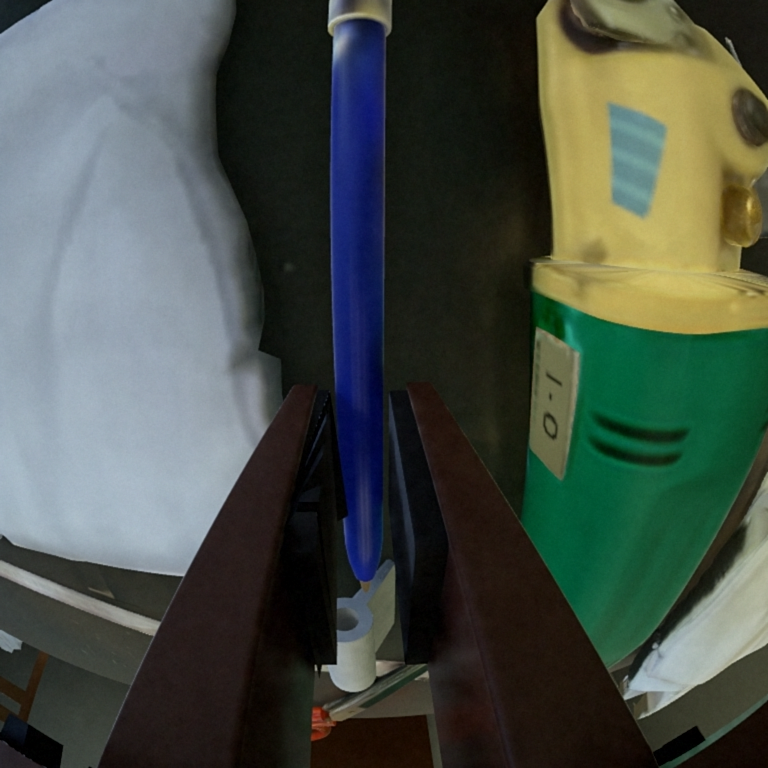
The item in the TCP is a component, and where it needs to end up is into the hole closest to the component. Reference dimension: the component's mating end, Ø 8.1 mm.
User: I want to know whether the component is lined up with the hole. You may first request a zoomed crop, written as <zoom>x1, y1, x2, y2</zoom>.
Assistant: <zoom>310, 500, 470, 660</zoom>
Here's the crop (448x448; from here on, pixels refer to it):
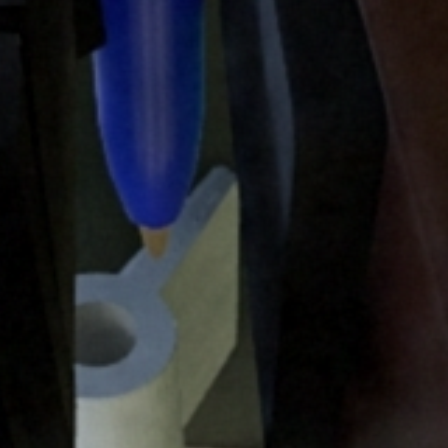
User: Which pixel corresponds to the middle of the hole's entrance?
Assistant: (96,333)
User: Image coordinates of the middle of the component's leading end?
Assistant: (156,261)
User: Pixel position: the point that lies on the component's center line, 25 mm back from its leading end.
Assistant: (148,67)
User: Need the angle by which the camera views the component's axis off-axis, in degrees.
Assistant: 36°
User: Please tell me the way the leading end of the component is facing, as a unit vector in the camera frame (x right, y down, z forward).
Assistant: [0.00, 0.93, 0.38]
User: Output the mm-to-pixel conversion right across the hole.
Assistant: 9.4
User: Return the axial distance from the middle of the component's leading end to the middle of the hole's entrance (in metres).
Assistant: 0.020 m
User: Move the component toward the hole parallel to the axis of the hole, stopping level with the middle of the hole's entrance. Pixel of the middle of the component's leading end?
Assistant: (164,370)
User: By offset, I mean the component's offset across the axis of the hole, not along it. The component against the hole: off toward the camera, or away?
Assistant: toward the camera
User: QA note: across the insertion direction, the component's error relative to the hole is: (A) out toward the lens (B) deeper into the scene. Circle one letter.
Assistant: A
